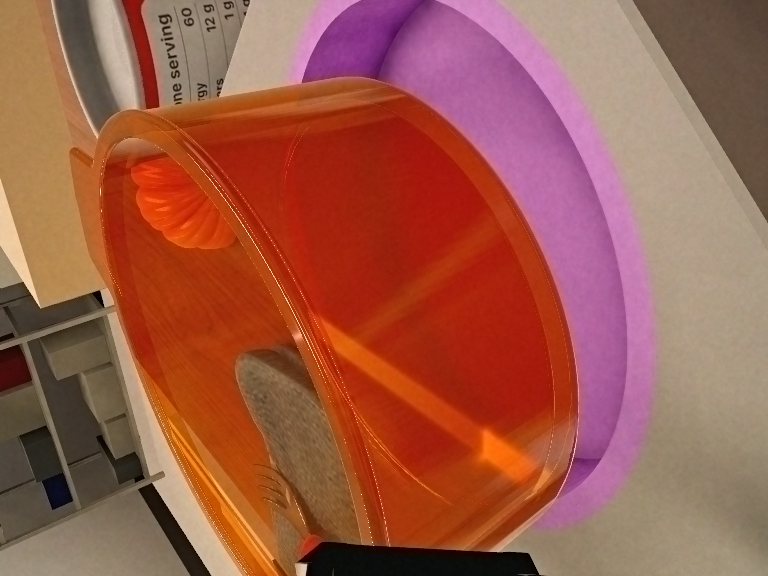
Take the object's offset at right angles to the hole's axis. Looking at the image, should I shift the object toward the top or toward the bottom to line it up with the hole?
Shift it toward the top of the image.
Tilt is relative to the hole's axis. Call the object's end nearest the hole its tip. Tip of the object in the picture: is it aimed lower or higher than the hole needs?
higher
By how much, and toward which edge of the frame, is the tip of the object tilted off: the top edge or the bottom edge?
2° toward the top edge
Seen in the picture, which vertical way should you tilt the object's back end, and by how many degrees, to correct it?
Up, 2°
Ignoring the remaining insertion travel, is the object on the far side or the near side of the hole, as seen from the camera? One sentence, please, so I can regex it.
It is on the far side.
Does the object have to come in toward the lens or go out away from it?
in
